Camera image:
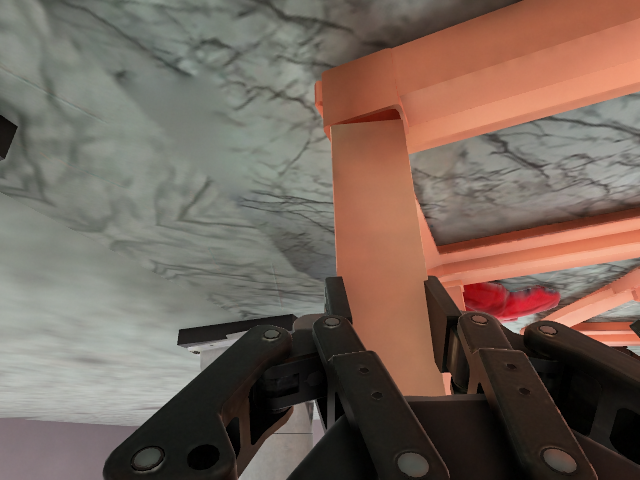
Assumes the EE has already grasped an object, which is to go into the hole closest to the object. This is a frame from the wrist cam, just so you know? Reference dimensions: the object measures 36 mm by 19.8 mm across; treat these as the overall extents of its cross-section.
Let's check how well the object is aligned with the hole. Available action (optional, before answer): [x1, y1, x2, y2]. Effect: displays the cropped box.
[220, 0, 570, 350]
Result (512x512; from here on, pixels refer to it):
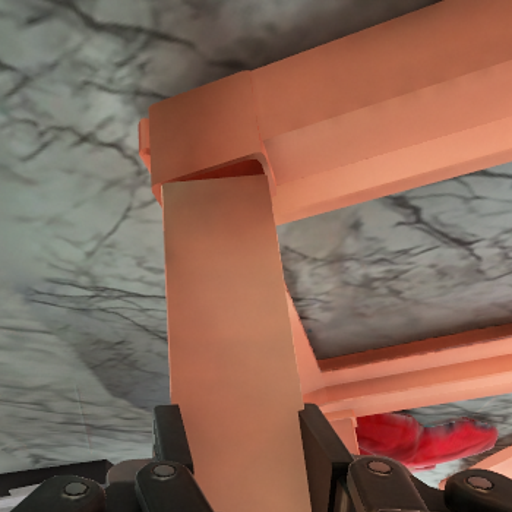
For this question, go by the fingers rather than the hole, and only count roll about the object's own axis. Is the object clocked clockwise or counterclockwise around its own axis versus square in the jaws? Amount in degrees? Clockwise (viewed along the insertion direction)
Counterclockwise, 7°
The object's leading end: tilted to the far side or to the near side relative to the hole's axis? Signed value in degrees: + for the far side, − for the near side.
1
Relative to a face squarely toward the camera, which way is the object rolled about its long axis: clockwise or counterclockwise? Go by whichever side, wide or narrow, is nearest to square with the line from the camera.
Clockwise
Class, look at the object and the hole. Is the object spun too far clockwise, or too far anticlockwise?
clockwise
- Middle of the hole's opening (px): (214, 191)
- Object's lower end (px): (214, 199)
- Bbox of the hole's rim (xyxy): [155, 155, 272, 222]
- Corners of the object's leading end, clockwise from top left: (160, 183), (268, 173), (264, 213), (164, 221)
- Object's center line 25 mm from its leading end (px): (220, 256)
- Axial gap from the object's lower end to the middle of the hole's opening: 4.0 mm
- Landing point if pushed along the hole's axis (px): (213, 190)
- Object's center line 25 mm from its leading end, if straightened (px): (220, 257)
